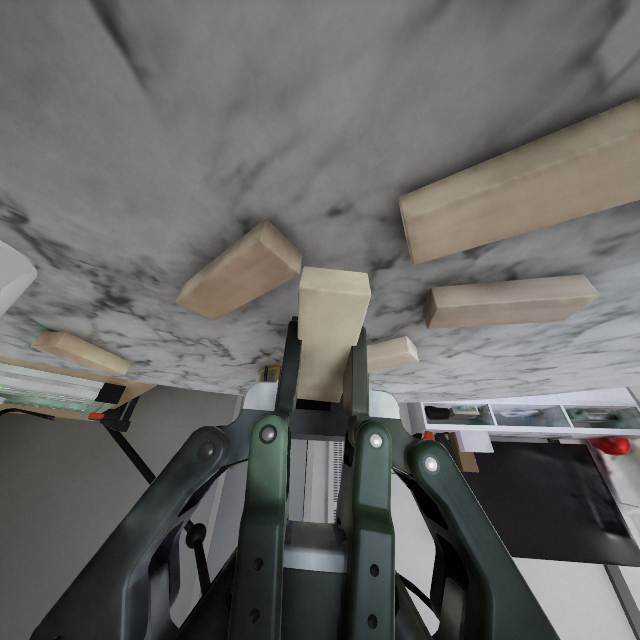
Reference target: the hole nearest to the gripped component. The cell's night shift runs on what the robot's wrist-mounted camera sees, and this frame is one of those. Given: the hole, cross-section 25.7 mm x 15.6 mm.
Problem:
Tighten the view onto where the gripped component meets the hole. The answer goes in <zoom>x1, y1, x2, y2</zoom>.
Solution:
<zoom>230, 240, 430, 440</zoom>
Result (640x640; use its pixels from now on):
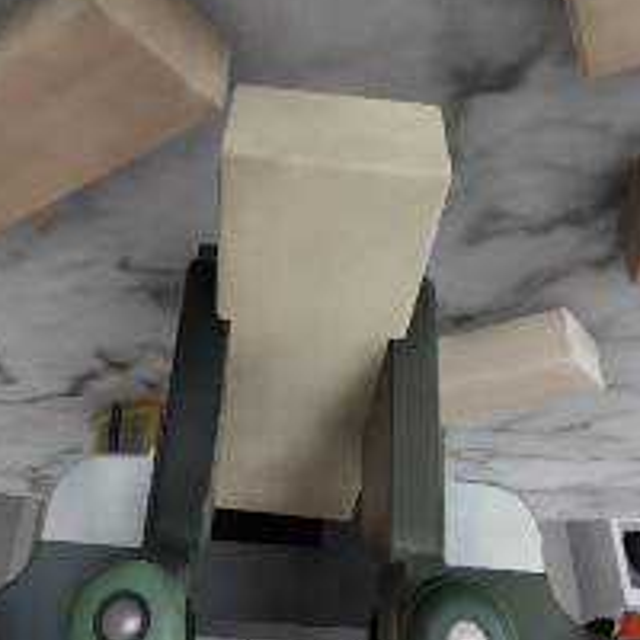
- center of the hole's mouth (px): [270, 500]
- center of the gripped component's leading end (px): [283, 478]
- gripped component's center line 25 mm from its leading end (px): [296, 396]
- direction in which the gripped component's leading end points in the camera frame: [-0.08, 0.74, 0.67]

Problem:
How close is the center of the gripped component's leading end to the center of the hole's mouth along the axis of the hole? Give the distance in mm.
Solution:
Hard to tell when looking along the axis: probably 0 to 15 mm. A look from the side would settle it.
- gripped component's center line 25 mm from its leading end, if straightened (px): [291, 435]
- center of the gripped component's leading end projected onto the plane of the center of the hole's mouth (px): [282, 487]

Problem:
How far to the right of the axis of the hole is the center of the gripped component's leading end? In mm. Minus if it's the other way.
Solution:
2

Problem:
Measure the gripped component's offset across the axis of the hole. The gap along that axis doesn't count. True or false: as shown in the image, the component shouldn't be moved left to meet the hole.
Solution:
False

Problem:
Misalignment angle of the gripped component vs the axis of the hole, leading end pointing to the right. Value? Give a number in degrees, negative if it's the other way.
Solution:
-2

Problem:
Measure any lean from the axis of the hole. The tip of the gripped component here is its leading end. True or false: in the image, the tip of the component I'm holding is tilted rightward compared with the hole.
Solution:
False

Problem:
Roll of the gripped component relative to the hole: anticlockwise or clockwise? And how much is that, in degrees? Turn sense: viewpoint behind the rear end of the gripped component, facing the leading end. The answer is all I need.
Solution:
2 degrees clockwise

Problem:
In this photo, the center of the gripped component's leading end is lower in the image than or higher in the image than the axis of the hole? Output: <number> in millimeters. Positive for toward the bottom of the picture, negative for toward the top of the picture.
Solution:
-2

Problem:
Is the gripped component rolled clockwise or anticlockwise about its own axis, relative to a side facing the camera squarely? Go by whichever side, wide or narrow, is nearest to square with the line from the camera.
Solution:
anticlockwise

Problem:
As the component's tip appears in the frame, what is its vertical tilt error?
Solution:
Tip tilted down

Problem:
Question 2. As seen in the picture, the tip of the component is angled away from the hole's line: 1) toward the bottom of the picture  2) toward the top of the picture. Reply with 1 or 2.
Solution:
1
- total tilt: 16 degrees
